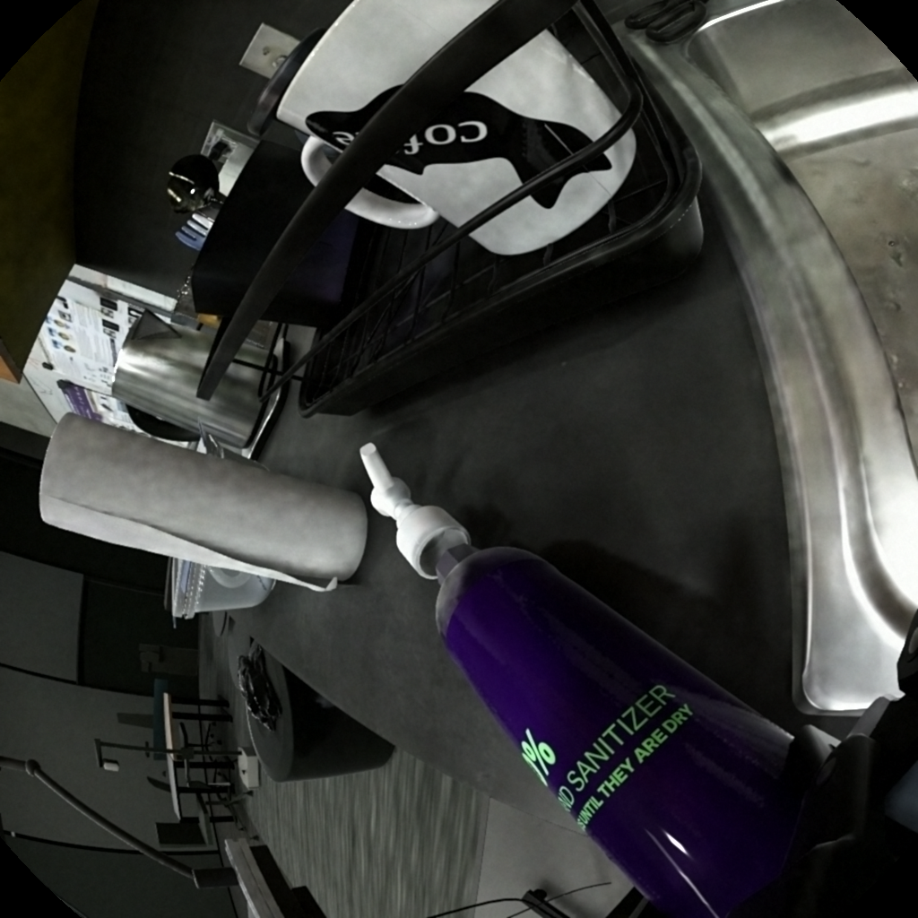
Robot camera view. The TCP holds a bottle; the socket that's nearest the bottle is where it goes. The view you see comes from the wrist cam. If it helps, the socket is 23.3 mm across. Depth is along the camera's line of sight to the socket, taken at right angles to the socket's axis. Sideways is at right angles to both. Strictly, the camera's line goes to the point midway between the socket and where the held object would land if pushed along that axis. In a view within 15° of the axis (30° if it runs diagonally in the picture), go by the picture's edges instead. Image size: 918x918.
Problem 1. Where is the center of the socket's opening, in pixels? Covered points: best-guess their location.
(444, 553)
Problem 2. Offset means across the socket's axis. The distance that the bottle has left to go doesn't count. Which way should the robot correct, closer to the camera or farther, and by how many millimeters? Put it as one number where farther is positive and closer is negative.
-5.7 mm
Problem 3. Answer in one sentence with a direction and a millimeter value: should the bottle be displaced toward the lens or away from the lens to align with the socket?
It should be displaced 5.7 mm toward the lens.
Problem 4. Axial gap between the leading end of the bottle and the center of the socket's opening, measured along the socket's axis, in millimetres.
6.0 mm
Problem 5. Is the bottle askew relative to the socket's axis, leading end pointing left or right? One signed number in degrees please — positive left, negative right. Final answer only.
-1
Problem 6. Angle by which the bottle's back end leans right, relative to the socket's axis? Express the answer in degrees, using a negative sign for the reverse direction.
-1
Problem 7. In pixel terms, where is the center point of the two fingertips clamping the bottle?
(761, 837)
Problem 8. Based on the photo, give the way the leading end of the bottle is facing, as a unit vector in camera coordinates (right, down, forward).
[-0.43, -0.25, 0.87]
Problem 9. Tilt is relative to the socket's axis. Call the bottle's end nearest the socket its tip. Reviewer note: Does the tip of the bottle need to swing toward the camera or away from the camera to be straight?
The tip needs to swing 11° toward the camera.
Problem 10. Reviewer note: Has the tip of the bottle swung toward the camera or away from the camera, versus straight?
The tip has swung 11° away from the camera.
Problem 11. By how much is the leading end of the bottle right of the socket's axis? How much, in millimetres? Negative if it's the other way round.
0.7
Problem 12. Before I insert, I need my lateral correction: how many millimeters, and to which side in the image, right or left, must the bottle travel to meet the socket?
0.7 mm, left
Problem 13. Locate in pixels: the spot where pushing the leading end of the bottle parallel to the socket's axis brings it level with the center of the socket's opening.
(451, 558)
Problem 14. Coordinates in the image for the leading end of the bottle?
(459, 566)
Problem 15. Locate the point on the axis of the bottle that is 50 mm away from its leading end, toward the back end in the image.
(525, 635)
